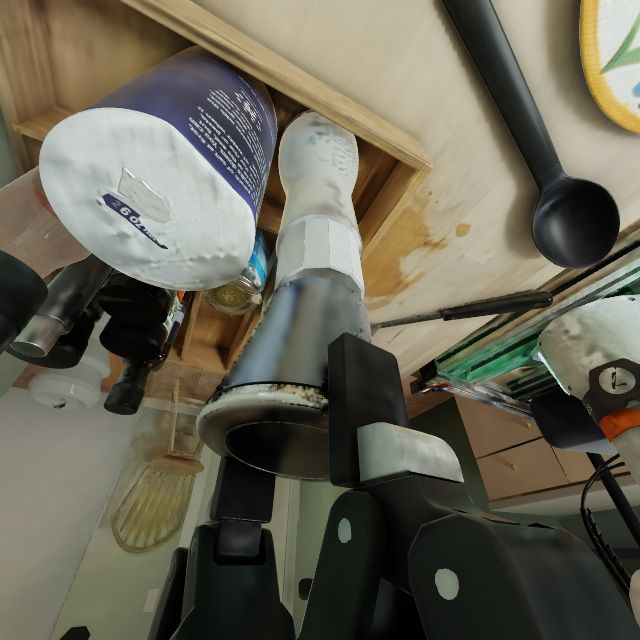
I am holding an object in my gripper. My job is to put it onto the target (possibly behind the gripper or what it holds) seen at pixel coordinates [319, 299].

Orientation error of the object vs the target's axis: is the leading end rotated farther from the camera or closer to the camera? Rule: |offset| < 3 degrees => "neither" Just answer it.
Farther
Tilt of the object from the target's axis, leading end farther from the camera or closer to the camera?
Farther
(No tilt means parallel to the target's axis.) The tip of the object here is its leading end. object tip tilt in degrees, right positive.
7
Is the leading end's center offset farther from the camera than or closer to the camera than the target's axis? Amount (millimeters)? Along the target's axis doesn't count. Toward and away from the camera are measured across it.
6.4 mm farther
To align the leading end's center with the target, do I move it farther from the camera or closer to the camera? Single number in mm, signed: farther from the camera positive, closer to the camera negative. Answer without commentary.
-6.4
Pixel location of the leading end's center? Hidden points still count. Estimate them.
[317, 317]
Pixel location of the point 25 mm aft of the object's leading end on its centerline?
[310, 361]
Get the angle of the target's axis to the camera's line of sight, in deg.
46
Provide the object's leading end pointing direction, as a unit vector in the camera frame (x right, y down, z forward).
[0.11, -0.71, 0.69]
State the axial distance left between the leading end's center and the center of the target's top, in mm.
5.3
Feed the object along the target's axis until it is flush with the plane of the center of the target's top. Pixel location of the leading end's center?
[317, 309]
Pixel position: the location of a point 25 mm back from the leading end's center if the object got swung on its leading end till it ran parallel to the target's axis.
[317, 364]
